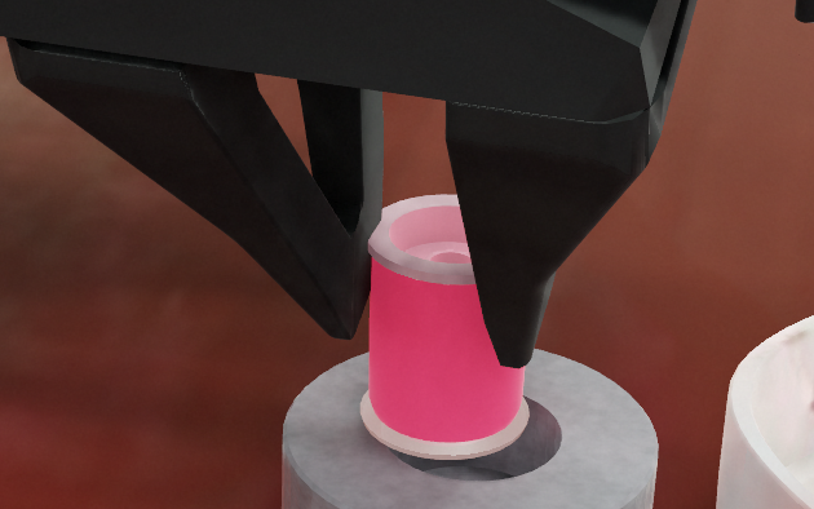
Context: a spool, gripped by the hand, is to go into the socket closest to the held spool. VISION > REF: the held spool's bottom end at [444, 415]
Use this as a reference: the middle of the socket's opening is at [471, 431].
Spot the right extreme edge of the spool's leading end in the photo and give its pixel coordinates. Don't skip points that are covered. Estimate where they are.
[529, 419]
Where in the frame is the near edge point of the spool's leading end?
[441, 461]
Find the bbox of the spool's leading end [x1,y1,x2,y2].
[360, 372, 528, 461]
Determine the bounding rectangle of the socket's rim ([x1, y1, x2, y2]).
[381, 384, 561, 481]
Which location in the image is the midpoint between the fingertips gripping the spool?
[439, 316]
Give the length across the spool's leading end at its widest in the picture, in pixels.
169 px
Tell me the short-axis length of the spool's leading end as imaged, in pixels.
88 px
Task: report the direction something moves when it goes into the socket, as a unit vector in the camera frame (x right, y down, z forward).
[-0.07, 0.88, 0.47]
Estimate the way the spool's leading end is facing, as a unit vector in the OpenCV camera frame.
[-0.07, 0.88, 0.47]
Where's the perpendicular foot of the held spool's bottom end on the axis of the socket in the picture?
[472, 421]
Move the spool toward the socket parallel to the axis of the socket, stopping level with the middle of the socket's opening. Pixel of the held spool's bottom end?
[444, 425]
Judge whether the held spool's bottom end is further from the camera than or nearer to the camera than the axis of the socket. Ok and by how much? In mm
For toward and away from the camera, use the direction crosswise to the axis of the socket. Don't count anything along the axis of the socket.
further, 1.0 mm
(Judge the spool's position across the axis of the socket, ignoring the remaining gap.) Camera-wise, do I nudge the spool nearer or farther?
nearer
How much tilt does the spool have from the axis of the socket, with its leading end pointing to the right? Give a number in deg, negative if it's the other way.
0
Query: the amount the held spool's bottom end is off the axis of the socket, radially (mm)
3.9 mm
